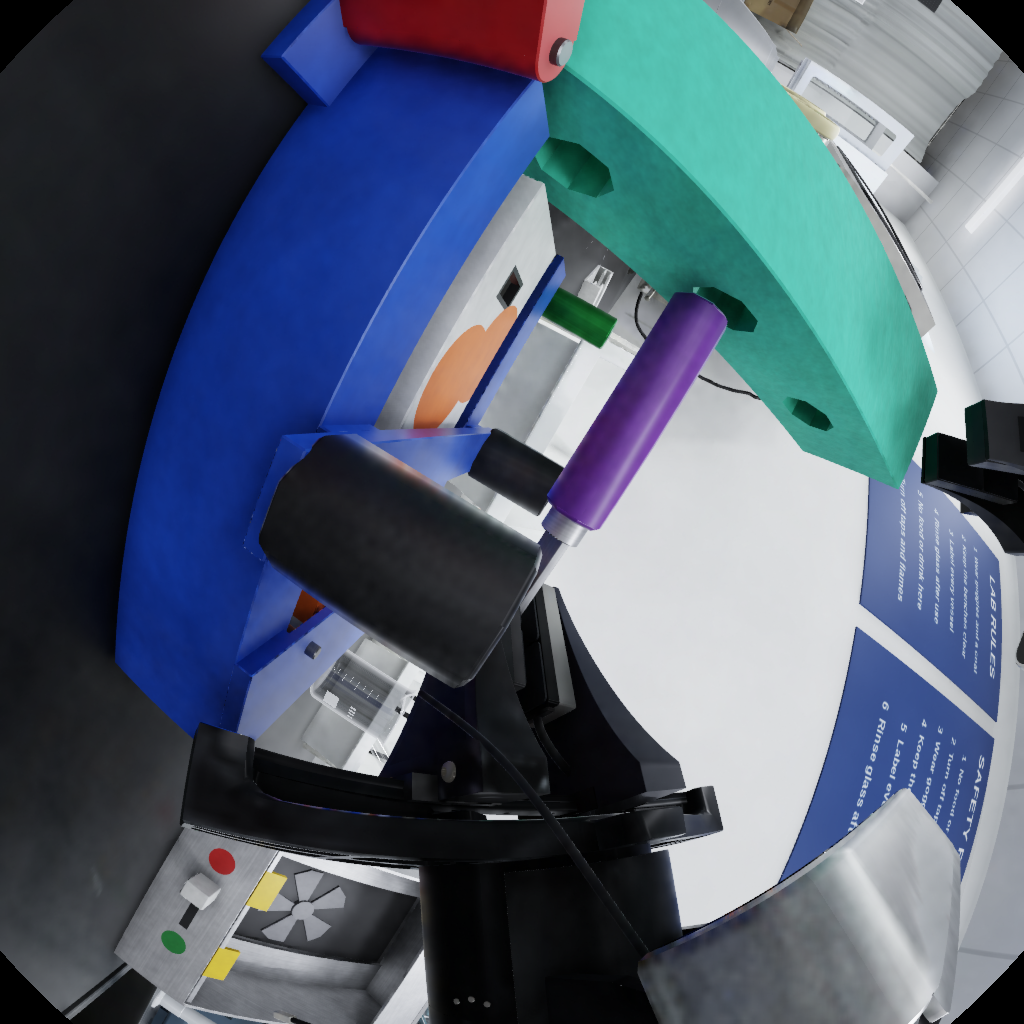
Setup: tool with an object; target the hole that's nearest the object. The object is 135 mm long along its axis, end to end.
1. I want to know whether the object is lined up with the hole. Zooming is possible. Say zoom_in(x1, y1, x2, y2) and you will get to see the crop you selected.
zoom_in(520, 160, 800, 440)
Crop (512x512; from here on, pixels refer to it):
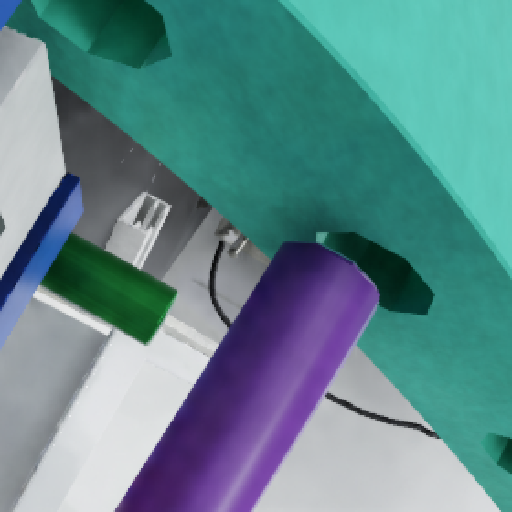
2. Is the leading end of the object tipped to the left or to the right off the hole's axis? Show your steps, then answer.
Leading end at [334, 269]
30 mm back along its center line: [245, 414]
If it were straight, that would be at [251, 416]
The difference has a component of 6.2 px to the left
At about 6.23 px/mm, that's 6.2 / 6.23 = 1.0 mm
Its back end leans asin(1.0 / 30) = 2° that way, so its leading end points to the right
Answer: right
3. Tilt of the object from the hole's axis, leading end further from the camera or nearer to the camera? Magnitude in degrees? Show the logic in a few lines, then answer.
Leading end at [334, 269]
30 mm back along its center line: [245, 414]
If it were straight, that would be at [251, 416]
The difference has a component of 1.6 px further from the camera
At about 1.38 px/mm, that's 1.6 / 1.38 = 1.2 mm
Its back end leans asin(1.2 / 30) = 2° that way, so its leading end points nearer to the camera
Answer: 2 deg nearer
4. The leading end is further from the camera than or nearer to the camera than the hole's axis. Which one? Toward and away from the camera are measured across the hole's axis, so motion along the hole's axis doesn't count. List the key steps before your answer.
Leading end at [334, 269], hole at [373, 274]
Gap along the axis ≈ 2.4 mm
Pushed straight in, it lands at [340, 258]
Its miss has a component of 3.5 px further from the camera
Scale that way ≈ 2.44 px/mm
Offset = 3.5 / 2.44 = 1.4 mm
Answer: further
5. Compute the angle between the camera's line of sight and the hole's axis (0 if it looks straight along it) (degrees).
65
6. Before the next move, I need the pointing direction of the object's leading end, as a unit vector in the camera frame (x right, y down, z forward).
[0.52, -0.83, -0.21]
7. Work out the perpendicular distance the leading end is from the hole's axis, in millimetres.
6.1
